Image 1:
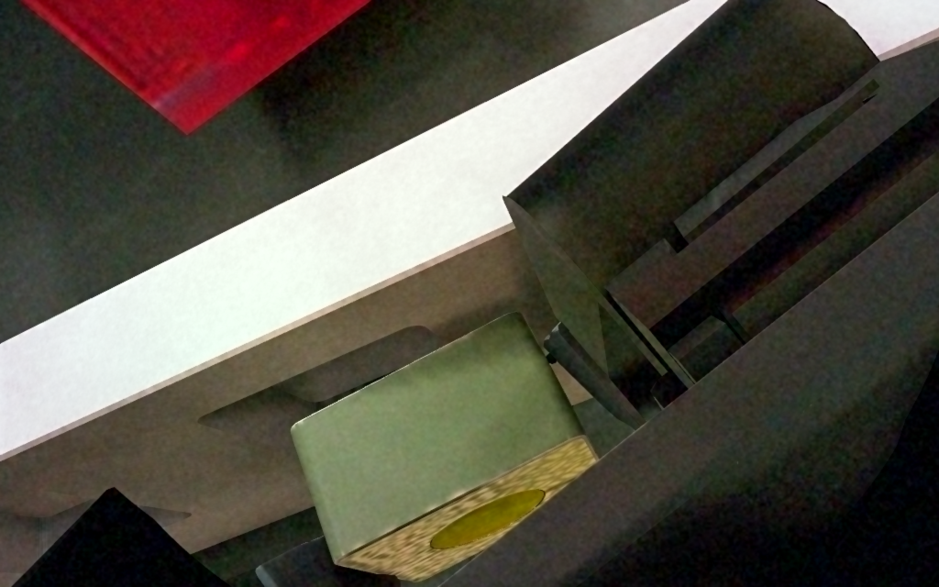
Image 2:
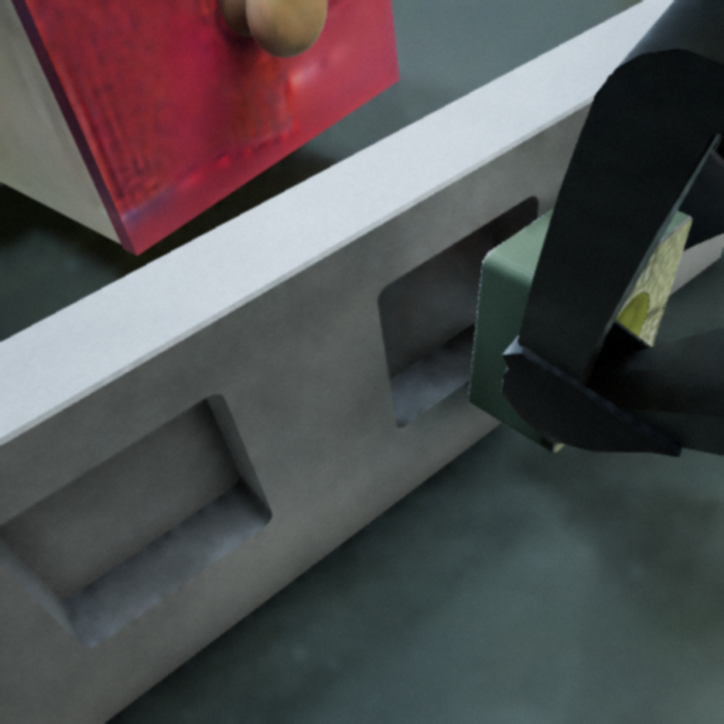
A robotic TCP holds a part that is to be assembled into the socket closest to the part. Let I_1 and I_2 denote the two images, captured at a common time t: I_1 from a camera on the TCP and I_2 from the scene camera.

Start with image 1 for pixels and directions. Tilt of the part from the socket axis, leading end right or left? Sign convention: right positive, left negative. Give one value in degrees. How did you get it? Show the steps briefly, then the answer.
Leading end at (438, 401)
20 mm back along its center line: (487, 515)
If it were straight, that would be at (469, 523)
The difference has a component of 18.5 px right
At about 6.62 px/mm, that's 18.5 / 6.62 = 2.8 mm
Its back end leans asin(2.8 / 20) = 8° that way, so its leading end points left
Answer: -8
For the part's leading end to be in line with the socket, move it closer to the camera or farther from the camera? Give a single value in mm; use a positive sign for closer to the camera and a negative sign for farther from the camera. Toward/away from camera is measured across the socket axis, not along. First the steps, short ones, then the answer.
Image 1: leading end at (438, 401), socket at (365, 403)
Image 2: leading end at (530, 293), socket at (464, 317)
Let g be the gap along the axis, d the offset away from image 1's camera, and s the offset to the right in image 1
s ≈ 11.7 mm
In image 1 it looks 2.5 mm out along the axis: 0.93 g + 0.36 d - 0.02 s = 2.5
In image 2 it looks -11.6 mm across the axis (down is positive): 0.84 d - 0.54 s = -11.6
Solving: g = 5.4 mm, d = -6.3 mm
Answer: -6.3
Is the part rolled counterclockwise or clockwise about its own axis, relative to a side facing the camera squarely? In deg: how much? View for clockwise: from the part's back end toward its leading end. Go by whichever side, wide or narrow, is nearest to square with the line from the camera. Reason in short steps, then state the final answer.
Across its leading end, its midline runs from (335, 454) to (541, 348)
Square to the camera, that would run from (329, 450) to (543, 354)
So it's rolled about 9° counterclockwise
Answer: 9 degrees counterclockwise
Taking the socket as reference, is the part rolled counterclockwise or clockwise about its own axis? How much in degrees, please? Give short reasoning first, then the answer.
Across its leading end, its midline runs from (335, 454) to (541, 348)
Matched to the socket, that would run from (342, 457) to (538, 343)
So it's rolled about 8° clockwise
Answer: 8 degrees clockwise
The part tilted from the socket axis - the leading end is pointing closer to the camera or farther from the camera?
Farther
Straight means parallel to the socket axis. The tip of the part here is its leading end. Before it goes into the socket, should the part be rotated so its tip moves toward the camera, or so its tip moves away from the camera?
It should be rotated so its tip moves toward the camera.
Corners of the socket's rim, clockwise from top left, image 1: (190, 421), (419, 321), (510, 387), (326, 462)
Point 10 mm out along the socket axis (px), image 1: (377, 458)
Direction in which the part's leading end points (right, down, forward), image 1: [-0.39, -0.80, 0.46]
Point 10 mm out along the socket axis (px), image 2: (500, 342)
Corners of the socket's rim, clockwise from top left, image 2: (375, 292), (539, 190), (531, 336), (396, 432)
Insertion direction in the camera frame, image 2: [-0.61, -0.52, 0.60]
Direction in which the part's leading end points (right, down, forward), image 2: [-0.72, -0.46, 0.53]
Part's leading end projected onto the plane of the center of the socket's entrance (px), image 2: (511, 281)
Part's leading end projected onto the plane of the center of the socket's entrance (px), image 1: (430, 372)
